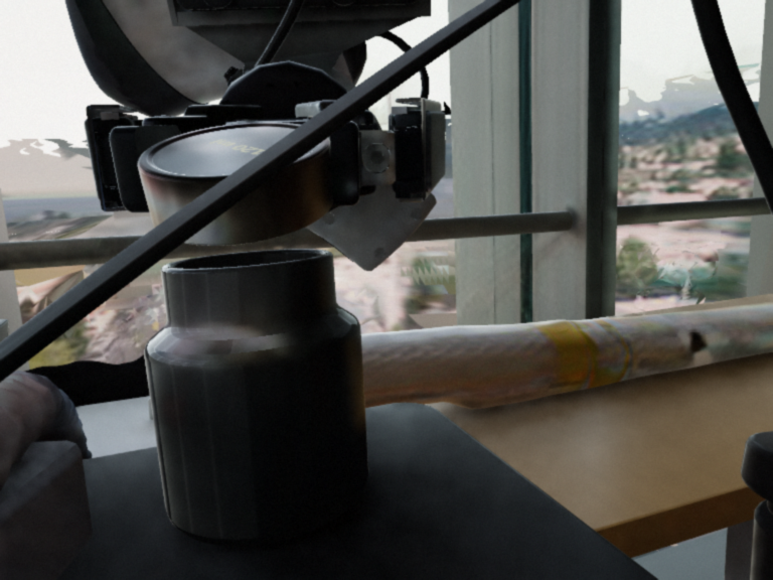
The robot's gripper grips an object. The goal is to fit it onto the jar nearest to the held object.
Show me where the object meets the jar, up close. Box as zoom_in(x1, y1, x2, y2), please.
zoom_in(140, 40, 430, 330)
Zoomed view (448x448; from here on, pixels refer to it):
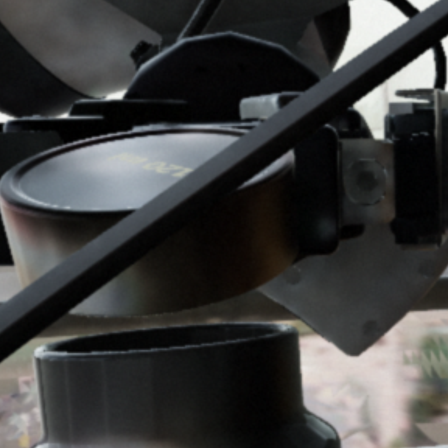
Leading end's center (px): [166, 256]
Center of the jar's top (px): [171, 334]
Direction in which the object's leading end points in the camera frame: [0.02, 0.85, 0.52]
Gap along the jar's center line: 14 mm
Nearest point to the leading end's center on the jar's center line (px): [164, 256]
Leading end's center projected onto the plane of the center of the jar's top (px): [172, 334]
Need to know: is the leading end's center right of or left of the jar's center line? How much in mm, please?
0 mm
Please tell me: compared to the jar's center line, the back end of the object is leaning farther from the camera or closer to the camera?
Closer
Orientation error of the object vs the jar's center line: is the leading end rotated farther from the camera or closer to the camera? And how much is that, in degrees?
21.4 degrees farther
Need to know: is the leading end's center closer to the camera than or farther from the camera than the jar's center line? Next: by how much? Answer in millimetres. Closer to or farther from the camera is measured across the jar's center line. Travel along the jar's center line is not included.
Unclear from this view: somewhere between 8 mm closer and 5 mm farther. A closer look or another angle would help.
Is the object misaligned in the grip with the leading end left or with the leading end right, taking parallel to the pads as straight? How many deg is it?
0.7 degrees right
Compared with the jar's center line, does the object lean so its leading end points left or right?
Right
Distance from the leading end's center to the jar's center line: 0 mm
